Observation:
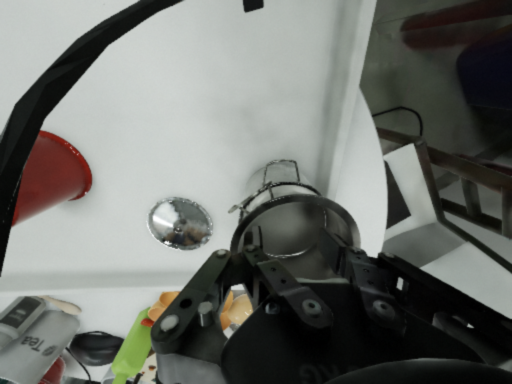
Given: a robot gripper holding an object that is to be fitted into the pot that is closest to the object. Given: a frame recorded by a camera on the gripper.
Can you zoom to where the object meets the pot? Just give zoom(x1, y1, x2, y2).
zoom(200, 100, 380, 280)
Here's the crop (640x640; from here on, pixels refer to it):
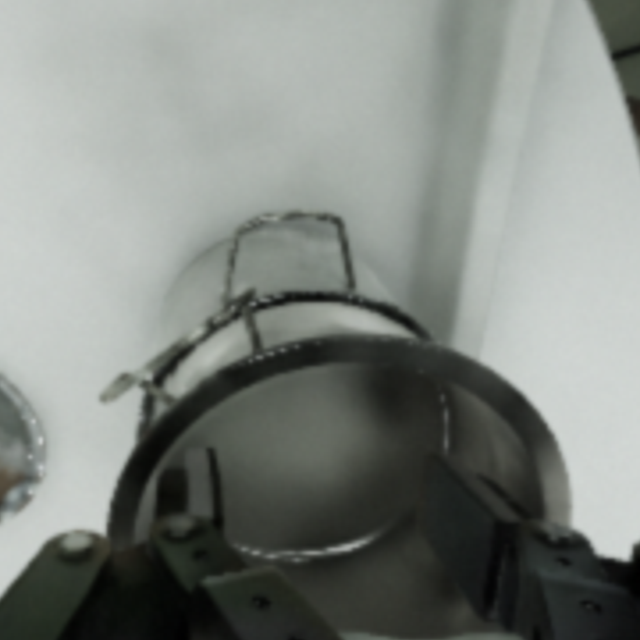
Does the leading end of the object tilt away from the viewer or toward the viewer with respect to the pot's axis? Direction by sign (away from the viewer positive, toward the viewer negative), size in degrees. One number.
4.2
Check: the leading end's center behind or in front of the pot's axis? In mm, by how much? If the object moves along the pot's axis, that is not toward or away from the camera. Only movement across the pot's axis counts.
in front, 4.5 mm
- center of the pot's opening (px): (301, 444)
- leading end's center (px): (303, 440)
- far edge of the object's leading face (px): (334, 552)
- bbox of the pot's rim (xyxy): [147, 303, 455, 559]
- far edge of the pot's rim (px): (332, 554)
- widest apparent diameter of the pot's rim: 311 px
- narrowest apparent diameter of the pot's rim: 252 px
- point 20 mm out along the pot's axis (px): (314, 490)
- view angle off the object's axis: 33.2 degrees
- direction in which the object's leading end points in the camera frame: [-0.02, -0.37, 0.93]
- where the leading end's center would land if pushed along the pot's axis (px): (300, 431)
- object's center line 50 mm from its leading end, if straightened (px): (343, 581)
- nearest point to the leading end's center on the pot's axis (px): (304, 453)
